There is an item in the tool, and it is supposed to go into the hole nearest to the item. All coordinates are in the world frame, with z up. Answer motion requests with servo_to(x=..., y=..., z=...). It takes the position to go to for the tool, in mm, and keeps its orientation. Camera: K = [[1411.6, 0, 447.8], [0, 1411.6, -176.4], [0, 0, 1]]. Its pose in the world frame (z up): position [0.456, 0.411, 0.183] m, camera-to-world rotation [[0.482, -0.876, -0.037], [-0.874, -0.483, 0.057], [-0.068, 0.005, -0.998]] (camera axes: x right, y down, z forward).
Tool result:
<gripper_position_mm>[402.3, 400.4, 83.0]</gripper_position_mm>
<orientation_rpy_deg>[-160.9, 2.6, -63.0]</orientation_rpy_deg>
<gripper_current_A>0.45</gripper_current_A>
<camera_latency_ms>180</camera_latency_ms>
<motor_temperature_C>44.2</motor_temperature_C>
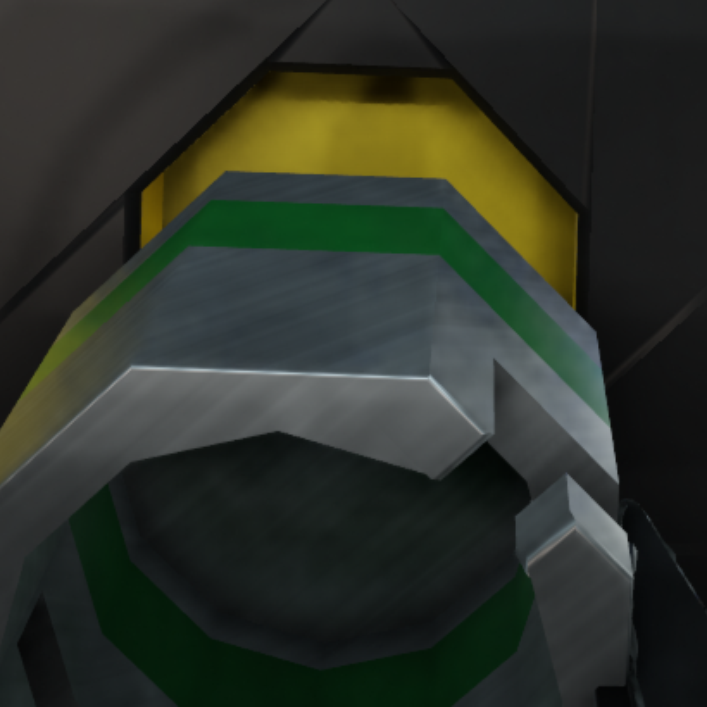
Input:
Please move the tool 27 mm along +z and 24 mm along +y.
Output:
servo_to(x=402.3, y=424.4, z=110.0)
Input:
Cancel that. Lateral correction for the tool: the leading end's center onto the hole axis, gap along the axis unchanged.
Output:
servo_to(x=402.4, y=402.8, z=83.0)
